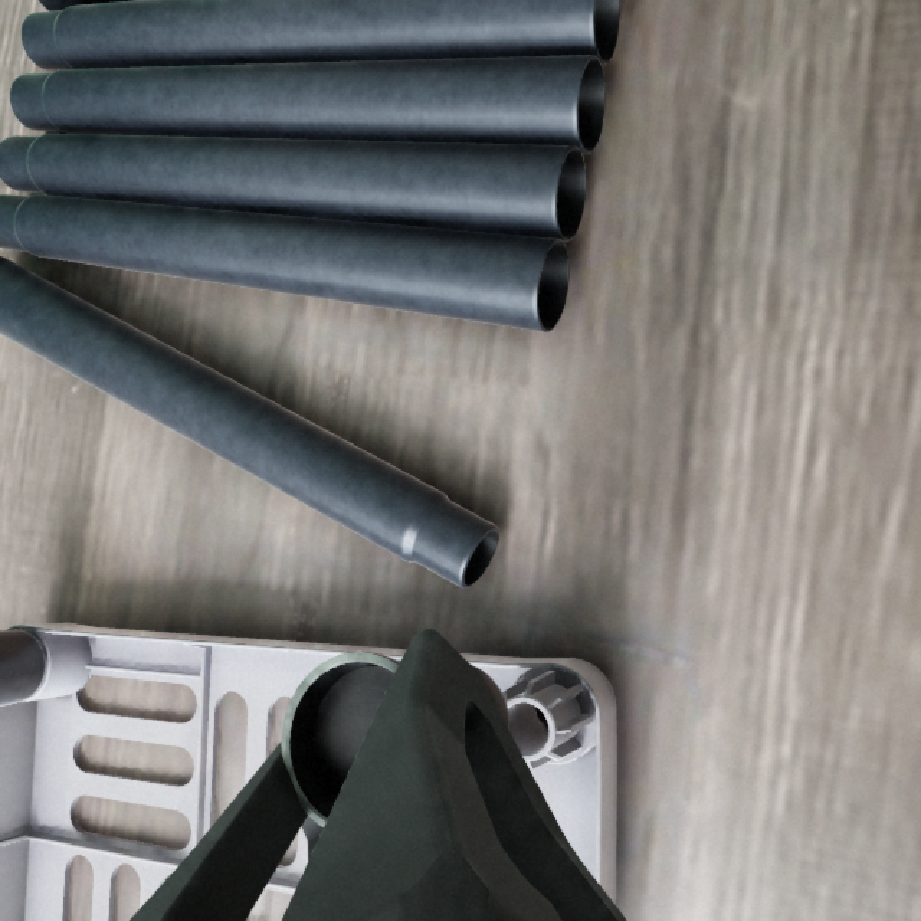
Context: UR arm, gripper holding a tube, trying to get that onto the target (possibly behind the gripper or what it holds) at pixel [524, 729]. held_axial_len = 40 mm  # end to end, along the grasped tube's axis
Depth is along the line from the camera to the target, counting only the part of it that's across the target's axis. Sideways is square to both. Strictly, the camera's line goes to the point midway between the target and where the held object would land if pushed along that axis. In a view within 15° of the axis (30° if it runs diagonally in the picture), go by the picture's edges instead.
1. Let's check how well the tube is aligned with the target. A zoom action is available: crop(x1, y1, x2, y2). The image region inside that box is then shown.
crop(300, 520, 610, 830)
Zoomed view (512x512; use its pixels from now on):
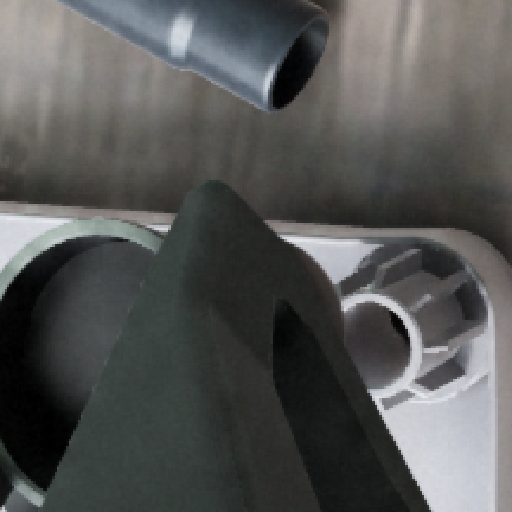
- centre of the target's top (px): (370, 345)
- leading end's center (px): (260, 331)
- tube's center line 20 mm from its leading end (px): (187, 348)
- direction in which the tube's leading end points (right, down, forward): [0.38, 0.18, 0.91]
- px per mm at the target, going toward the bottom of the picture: 7.7
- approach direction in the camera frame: [0.38, 0.09, 0.92]
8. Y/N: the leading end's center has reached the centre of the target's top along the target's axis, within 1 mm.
no
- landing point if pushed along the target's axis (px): (343, 292)
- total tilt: 5°
